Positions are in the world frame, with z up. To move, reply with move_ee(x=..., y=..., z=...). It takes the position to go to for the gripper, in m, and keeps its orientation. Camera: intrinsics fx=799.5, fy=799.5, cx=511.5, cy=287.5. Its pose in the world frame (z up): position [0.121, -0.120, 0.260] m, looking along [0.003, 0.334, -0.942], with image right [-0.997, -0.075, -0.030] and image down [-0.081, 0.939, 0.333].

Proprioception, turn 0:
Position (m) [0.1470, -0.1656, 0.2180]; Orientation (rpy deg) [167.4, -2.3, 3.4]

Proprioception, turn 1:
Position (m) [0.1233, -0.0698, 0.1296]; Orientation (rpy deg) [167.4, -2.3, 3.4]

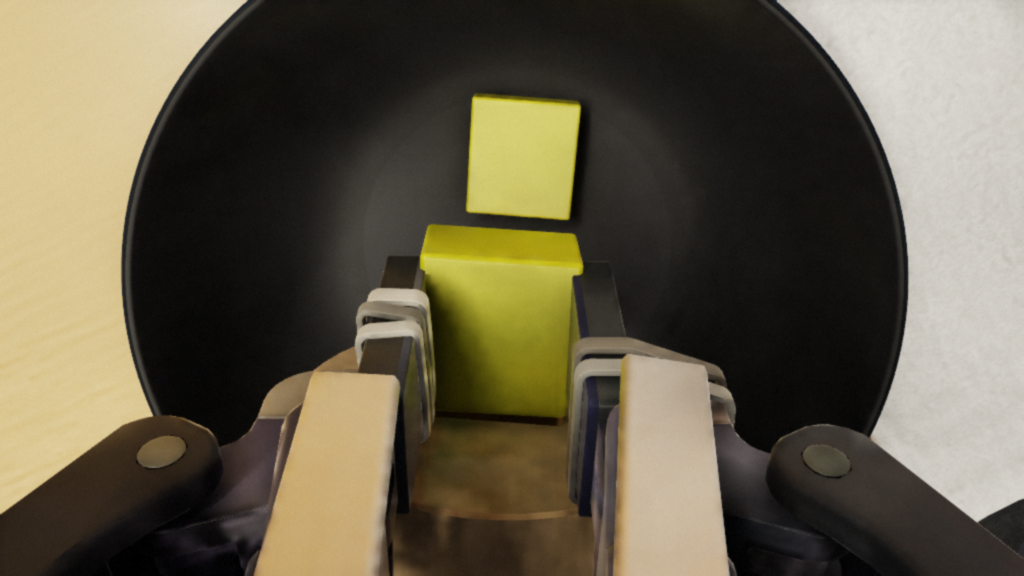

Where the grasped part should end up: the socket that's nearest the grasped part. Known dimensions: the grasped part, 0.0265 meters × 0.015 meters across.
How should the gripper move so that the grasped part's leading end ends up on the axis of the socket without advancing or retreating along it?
move_ee(x=0.1235, y=-0.0698, z=0.1281)
